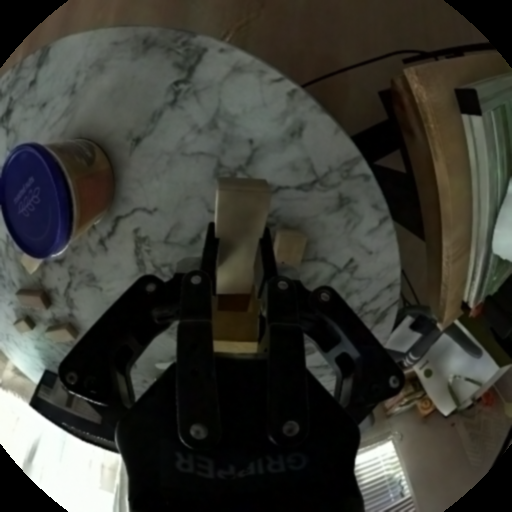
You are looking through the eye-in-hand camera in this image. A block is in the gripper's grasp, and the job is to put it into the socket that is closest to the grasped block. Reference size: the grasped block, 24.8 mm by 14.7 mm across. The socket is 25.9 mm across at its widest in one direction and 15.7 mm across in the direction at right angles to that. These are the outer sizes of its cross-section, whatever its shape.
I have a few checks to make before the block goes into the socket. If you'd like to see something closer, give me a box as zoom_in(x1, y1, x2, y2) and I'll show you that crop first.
zoom_in(90, 100, 310, 320)
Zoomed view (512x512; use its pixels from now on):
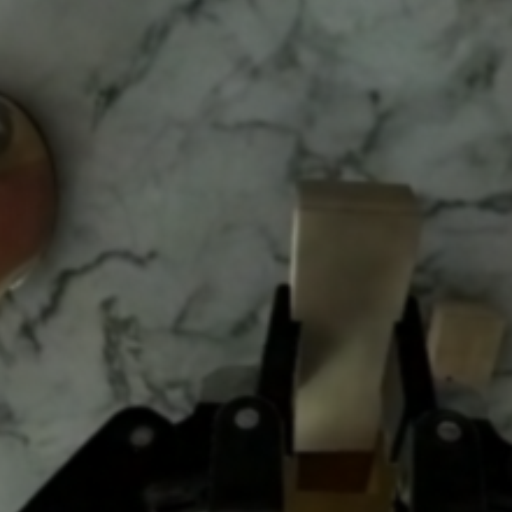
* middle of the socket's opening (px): x=337, y=470
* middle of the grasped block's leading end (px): x=329, y=432
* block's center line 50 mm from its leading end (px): x=345, y=295
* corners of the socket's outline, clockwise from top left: x=297, y=447, x=376, y=452, x=378, y=494, x=294, y=490
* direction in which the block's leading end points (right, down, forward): [-0.15, 0.72, 0.68]
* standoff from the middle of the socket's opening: 14.8 mm
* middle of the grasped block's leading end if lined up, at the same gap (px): x=341, y=444
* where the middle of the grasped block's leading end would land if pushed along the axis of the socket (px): x=325, y=459
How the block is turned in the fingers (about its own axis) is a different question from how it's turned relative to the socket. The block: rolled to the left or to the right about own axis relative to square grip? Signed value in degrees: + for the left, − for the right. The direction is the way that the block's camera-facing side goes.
-6
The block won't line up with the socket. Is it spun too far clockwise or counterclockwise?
It's spun 6° too far counterclockwise.
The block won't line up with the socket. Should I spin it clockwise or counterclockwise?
Spin it 6° clockwise.
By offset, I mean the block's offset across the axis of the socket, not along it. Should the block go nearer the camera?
Yes
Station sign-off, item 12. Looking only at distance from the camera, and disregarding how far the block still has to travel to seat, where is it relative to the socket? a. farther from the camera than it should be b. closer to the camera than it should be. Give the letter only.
a
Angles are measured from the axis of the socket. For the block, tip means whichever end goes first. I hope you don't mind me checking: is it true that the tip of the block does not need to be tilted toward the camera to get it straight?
Yes
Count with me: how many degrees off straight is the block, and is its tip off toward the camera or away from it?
3 degrees, toward the camera.
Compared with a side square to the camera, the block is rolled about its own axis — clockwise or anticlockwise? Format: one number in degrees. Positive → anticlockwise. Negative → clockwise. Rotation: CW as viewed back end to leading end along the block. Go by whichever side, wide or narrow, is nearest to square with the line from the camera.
10
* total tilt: 3°
